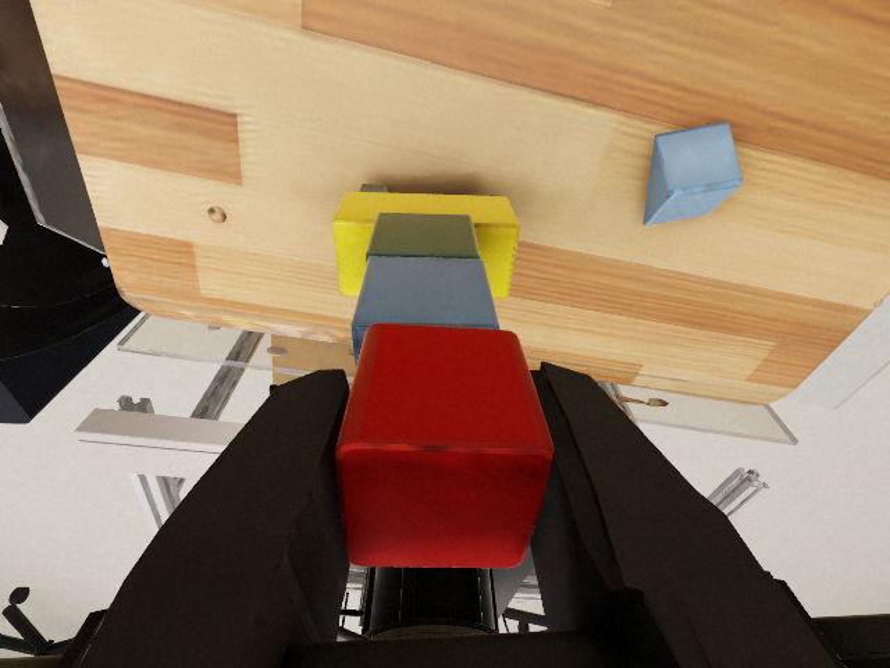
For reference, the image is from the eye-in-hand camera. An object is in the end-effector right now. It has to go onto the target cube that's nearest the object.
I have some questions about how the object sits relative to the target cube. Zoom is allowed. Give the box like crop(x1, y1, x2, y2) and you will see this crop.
crop(250, 220, 640, 610)
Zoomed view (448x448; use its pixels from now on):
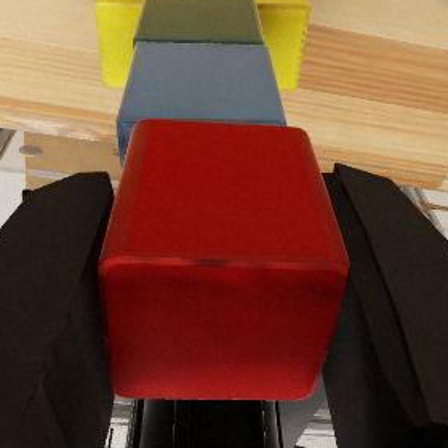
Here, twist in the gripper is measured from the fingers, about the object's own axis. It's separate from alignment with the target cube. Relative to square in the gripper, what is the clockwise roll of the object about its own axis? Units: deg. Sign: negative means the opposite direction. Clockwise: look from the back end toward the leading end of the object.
5.6
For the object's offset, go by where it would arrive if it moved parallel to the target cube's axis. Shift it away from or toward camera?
Away
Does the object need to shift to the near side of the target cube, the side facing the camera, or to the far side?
far
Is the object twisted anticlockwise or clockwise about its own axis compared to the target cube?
clockwise
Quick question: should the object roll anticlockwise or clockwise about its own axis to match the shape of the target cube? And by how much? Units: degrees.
2.7° anticlockwise
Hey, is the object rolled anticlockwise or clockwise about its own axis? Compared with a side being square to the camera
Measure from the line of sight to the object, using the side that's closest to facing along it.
clockwise
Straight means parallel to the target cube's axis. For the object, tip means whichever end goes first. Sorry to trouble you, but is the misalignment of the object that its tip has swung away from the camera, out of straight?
Yes
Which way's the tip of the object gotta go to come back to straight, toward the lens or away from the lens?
Toward
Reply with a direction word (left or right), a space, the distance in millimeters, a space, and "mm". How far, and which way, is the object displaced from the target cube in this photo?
right 2.8 mm
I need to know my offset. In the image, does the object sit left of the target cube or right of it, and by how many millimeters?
Right of it, 2.8 mm
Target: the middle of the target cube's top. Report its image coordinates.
[201, 186]
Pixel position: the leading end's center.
[216, 189]
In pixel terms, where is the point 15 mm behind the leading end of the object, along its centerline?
[218, 251]
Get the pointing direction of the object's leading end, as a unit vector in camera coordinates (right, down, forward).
[-0.03, -0.54, 0.84]
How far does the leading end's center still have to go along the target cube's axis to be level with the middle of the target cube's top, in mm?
1.6 mm
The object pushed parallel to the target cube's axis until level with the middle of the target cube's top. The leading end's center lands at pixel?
[216, 183]
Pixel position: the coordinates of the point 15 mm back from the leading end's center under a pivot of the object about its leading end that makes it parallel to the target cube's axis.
[218, 256]
